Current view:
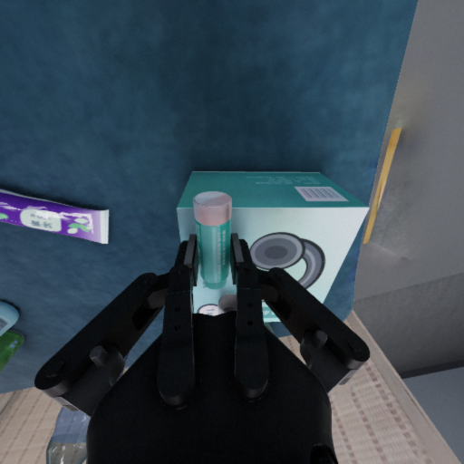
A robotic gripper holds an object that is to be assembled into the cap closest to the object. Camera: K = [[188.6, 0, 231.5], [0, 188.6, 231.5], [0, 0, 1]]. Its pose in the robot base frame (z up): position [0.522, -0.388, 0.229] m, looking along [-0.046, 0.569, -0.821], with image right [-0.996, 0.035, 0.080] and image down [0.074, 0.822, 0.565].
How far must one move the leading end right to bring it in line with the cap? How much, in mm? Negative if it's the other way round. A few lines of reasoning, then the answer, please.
Leading end at (215, 280), cap at (230, 303)
Gap along the axis ≈ 36.4 mm
Pushed straight in, it lands at (215, 305)
Its miss has a component of 14.7 px left
Scale that way ≈ 0.99 px/mm
Offset = 14.7 / 0.99 = 14.8 mm
So: 14.8
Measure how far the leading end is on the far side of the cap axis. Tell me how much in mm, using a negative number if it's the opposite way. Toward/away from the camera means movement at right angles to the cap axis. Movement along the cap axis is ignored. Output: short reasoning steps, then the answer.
Leading end at (215, 280), cap at (230, 303)
Gap along the axis ≈ 36.4 mm
Pushed straight in, it lands at (215, 305)
Its miss has a component of 2.4 px towards the camera
Scale that way ≈ 0.85 px/mm
Offset = 2.4 / 0.85 = 2.8 mm
So: -2.8
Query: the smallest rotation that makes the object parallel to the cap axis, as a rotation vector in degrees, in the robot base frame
[1, 0, 0]
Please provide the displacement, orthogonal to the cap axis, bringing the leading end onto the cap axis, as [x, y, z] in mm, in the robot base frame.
[-15.0, 1.1, -2.0]
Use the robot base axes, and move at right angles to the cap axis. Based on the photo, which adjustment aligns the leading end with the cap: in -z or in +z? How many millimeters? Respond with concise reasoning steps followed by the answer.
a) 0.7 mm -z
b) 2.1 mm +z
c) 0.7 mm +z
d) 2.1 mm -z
Move right ≈ 14.9 mm, along [-1.00, 0.07, 0.05]
Move away from the camera ≈ 2.8 mm, along [-0.05, 0.03, -1.00]
z: 14.9 × 0.05 + 2.8 × -1.0 = -2.1 mm
So: d
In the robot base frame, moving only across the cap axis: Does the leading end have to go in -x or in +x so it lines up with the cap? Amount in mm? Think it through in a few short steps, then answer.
Move right ≈ 14.9 mm, along [-1.00, 0.07, 0.05]
Move away from the camera ≈ 2.8 mm, along [-0.05, 0.03, -1.00]
x: 14.9 × -1.0 + 2.8 × -0.05 = -15.0 mm
So: 15.0 mm -x
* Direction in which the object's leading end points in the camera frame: [-0.03, 0.83, 0.56]
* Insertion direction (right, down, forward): [-0.03, 0.84, 0.54]
